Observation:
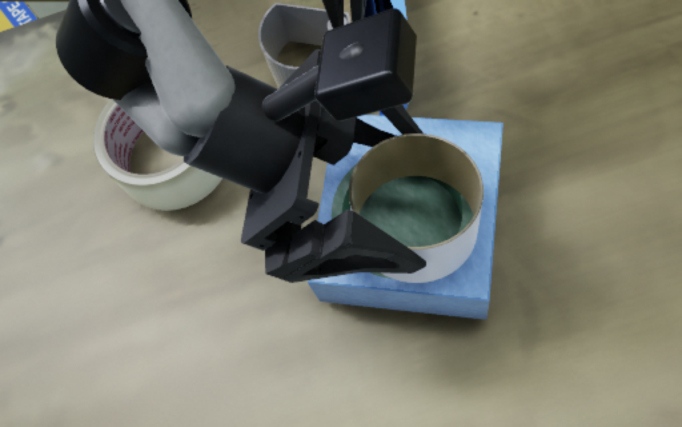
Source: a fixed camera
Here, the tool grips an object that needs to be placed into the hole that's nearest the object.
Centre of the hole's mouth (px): (401, 210)
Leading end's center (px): (415, 226)
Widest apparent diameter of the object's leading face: 123 px
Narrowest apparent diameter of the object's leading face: 108 px
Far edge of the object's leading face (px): (406, 174)
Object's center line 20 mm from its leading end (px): (415, 211)
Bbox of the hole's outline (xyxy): [342, 156, 462, 268]
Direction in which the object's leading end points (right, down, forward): [0.09, 0.48, 0.87]
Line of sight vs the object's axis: 27.5°
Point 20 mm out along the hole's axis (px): (399, 198)
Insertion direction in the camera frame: [0.15, 0.37, 0.92]
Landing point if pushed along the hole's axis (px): (416, 229)
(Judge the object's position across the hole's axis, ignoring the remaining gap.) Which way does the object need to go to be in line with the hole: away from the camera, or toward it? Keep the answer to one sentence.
It needs to go away from the camera.
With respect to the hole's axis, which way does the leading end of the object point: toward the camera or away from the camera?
Toward
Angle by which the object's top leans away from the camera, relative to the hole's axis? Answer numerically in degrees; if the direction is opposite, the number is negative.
5.9
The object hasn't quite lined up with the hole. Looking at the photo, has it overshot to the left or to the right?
It has overshot to the right.
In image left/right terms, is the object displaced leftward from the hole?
No
